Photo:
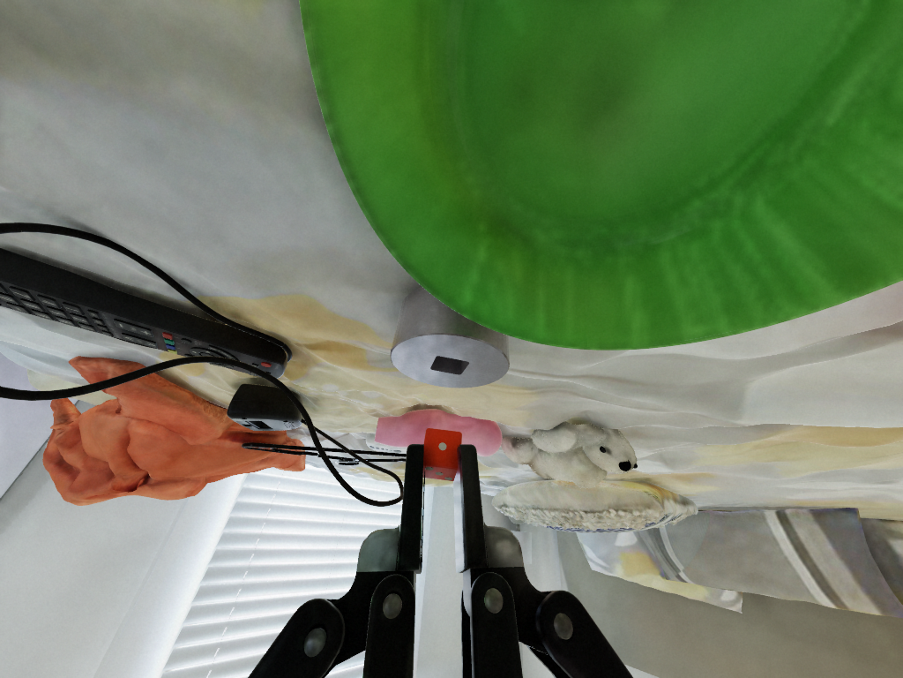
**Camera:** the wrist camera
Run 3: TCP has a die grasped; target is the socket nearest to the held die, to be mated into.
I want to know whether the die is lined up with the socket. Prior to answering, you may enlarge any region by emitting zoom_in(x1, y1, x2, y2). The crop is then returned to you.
zoom_in(350, 320, 540, 510)
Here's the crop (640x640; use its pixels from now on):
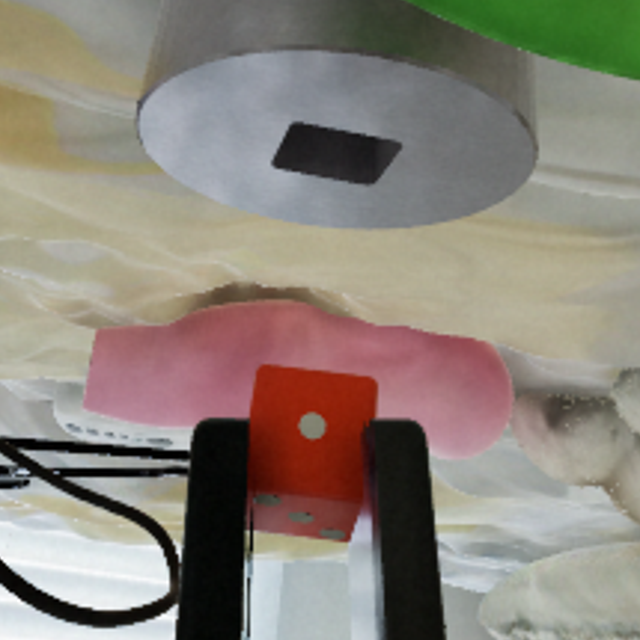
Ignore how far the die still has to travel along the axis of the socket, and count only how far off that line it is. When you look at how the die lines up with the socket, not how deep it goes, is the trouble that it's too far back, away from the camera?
Yes
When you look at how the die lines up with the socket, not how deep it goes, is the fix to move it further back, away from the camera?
No
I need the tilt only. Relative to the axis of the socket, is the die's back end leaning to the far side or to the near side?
Near side
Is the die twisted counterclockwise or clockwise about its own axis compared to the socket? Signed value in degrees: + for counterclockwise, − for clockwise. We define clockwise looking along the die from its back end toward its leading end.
+10
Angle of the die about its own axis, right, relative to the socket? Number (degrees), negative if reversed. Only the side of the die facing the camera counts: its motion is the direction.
-10
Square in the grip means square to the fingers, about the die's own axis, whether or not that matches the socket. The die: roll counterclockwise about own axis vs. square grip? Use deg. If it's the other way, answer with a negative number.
0
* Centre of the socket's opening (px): (334, 155)
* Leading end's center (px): (314, 394)
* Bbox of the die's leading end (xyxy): [253, 358, 380, 426]
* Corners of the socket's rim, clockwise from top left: (291, 120), (406, 142), (373, 186), (269, 167)
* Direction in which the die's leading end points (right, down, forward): [0.08, -0.70, 0.71]
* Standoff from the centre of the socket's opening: 33.4 mm
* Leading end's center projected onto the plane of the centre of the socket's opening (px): (336, 162)
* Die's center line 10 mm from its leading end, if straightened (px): (306, 476)
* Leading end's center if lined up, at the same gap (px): (311, 390)
